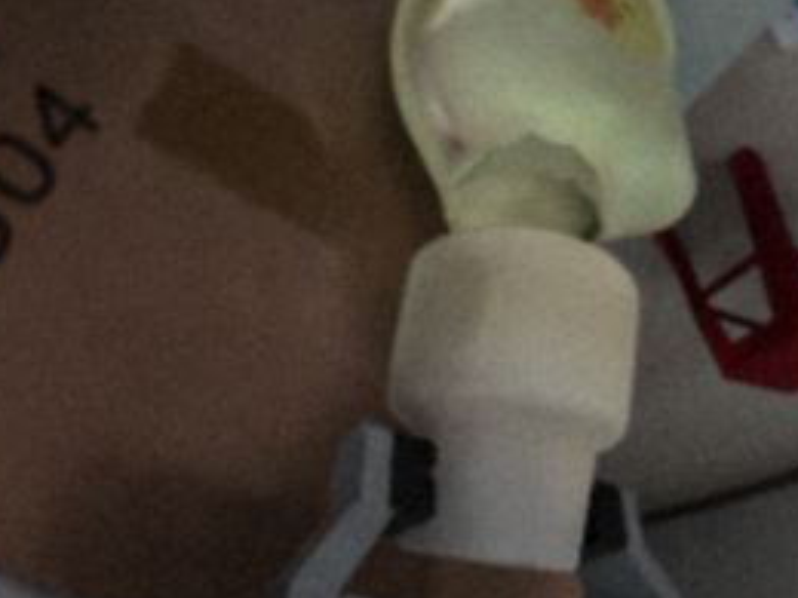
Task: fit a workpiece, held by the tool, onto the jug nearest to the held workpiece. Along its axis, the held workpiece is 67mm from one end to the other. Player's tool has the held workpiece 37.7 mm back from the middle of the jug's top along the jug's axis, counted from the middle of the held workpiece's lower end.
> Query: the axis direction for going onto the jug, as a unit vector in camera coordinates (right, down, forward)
[0.09, -0.77, 0.63]
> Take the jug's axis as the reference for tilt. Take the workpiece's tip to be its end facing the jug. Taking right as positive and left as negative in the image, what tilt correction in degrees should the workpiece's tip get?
-3°
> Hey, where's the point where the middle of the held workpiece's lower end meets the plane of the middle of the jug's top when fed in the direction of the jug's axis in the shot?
(531, 183)
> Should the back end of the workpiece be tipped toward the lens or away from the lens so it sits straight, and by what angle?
Toward the lens, 6°
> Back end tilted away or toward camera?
away
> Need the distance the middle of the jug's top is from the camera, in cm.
18.0 cm
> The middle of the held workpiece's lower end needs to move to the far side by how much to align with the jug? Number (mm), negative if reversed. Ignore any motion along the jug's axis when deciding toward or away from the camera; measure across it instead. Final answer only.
18.8
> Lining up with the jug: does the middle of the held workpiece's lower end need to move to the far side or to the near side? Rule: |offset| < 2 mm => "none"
Far side
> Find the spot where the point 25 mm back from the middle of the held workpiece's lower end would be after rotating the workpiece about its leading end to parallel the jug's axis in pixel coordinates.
(516, 377)
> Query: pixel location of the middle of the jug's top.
(525, 224)
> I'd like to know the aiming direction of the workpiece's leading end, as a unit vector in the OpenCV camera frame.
[0.14, -0.83, 0.55]
